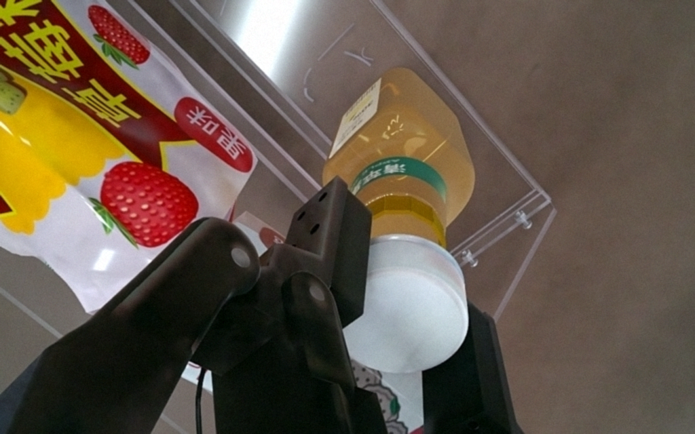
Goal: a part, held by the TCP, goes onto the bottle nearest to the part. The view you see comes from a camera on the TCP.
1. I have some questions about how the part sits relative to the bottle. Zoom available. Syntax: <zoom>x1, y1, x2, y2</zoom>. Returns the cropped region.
<zoom>290, 150, 530, 390</zoom>
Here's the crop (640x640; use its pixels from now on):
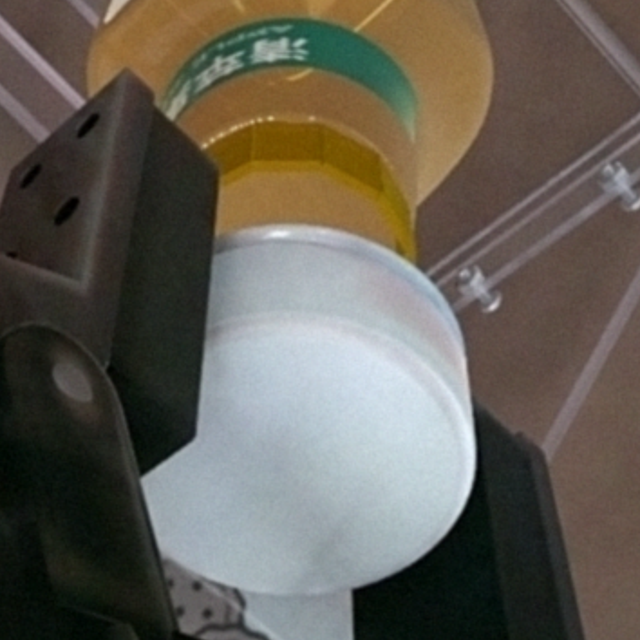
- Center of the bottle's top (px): [286, 277]
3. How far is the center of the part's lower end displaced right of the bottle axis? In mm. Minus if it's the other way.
+0.5
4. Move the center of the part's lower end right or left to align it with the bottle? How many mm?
Left, 0.5 mm
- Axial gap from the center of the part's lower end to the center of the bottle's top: 21.8 mm
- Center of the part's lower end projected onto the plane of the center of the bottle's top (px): [289, 275]
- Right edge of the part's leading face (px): [464, 371]
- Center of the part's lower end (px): [289, 367]
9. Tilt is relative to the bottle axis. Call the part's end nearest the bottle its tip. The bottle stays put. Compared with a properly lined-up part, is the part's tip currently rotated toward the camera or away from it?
The tip is rotated 6.1° toward the camera.
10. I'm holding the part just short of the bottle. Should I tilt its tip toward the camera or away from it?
Away from the camera.
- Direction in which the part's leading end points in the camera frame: [0.09, -0.51, 0.85]
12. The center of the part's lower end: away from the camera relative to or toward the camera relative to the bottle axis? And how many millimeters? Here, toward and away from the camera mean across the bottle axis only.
Toward, 0.3 mm
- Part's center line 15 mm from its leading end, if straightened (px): [289, 444]
